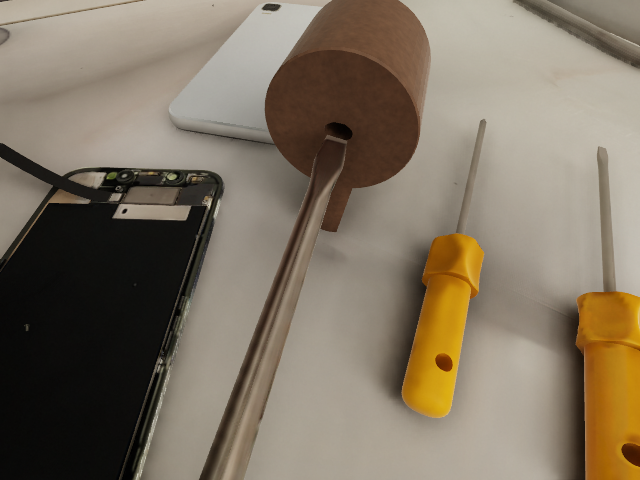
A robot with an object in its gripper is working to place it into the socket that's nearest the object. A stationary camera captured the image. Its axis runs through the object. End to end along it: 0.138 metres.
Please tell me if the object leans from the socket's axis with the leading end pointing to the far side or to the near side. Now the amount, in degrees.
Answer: 4° to the far side
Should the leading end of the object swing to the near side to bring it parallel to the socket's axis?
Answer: Yes
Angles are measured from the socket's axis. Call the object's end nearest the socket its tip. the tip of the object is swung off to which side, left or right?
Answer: left
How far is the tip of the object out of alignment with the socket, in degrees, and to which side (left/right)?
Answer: 2 degrees, left
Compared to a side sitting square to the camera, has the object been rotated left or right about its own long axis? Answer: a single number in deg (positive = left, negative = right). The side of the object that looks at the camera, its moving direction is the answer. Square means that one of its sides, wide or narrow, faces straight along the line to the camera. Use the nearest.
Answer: +3
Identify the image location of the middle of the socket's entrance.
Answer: (338, 131)
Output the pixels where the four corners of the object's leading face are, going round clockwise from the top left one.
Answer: (326, 134), (348, 140), (347, 143), (325, 137)
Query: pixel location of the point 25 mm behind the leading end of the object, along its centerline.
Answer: (315, 202)
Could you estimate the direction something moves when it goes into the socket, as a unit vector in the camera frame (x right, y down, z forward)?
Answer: [0.27, -0.79, 0.56]
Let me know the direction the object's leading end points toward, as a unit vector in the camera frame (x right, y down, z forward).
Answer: [0.22, -0.76, 0.61]
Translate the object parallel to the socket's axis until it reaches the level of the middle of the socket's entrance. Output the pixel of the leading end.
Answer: (340, 130)
